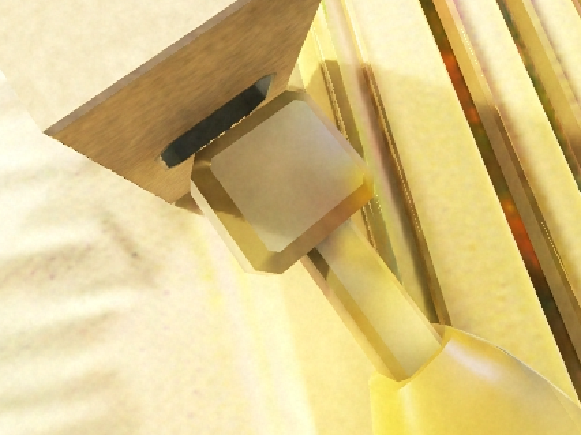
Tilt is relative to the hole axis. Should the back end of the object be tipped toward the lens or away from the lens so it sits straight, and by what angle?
Away from the lens, 2°
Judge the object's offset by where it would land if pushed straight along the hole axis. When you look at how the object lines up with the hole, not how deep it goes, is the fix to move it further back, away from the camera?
Yes
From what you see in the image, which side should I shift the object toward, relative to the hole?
The left
